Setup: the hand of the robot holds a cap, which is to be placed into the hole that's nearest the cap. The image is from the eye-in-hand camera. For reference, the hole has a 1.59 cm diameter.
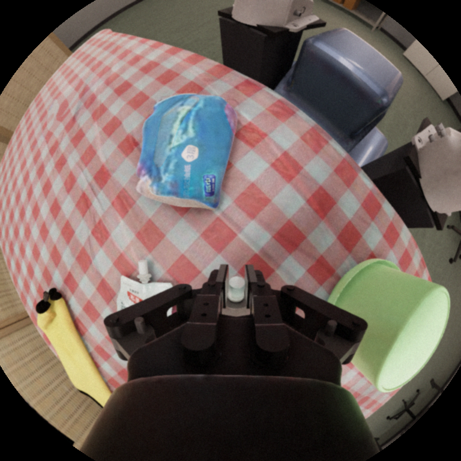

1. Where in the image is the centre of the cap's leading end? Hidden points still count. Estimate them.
(235,295)

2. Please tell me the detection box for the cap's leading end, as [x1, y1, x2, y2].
[227, 289, 244, 302]

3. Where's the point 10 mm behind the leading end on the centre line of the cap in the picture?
(236,288)

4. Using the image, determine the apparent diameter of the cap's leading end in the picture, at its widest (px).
17

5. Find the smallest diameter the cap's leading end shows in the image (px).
13

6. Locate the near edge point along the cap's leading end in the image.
(235,302)

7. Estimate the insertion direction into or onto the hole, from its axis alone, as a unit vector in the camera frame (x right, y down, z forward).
[-0.01, 0.90, 0.43]

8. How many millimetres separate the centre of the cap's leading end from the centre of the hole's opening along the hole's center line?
1 mm

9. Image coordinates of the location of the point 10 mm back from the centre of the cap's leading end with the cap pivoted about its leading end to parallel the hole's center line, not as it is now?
(236,287)

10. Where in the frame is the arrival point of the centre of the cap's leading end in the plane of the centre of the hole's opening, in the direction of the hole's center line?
(235,296)

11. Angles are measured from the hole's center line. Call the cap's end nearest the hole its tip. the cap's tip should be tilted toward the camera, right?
yes

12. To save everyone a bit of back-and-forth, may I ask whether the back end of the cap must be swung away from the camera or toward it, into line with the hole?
Away

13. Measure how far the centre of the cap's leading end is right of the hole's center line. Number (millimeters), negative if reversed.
0
